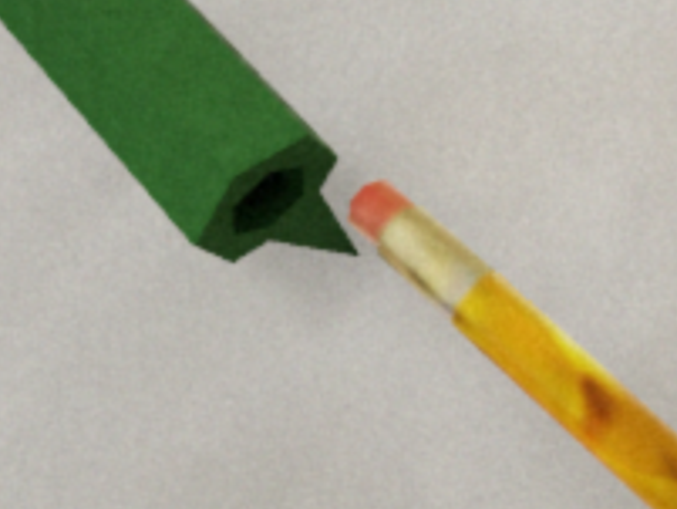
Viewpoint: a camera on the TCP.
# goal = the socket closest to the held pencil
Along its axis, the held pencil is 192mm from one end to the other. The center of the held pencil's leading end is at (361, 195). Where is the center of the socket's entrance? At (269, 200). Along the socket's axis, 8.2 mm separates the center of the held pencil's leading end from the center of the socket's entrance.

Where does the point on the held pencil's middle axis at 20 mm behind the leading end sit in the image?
(480, 303)
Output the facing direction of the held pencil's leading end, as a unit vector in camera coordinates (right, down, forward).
[-0.74, -0.59, 0.32]
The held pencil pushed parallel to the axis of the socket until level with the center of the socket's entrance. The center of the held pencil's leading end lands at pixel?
(320, 151)
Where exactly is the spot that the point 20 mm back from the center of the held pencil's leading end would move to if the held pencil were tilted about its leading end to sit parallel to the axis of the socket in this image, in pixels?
(470, 309)
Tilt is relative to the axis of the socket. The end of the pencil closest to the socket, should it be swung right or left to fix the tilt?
It should be swung right.
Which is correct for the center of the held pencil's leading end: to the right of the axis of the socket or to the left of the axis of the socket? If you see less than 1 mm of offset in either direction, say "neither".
right
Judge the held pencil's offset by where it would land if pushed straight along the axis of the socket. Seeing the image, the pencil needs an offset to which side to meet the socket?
The left
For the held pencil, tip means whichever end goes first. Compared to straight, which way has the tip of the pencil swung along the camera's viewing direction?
Toward the camera
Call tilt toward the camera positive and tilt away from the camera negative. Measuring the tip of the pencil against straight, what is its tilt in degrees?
+3°
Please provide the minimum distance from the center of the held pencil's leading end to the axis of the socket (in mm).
8.5 mm
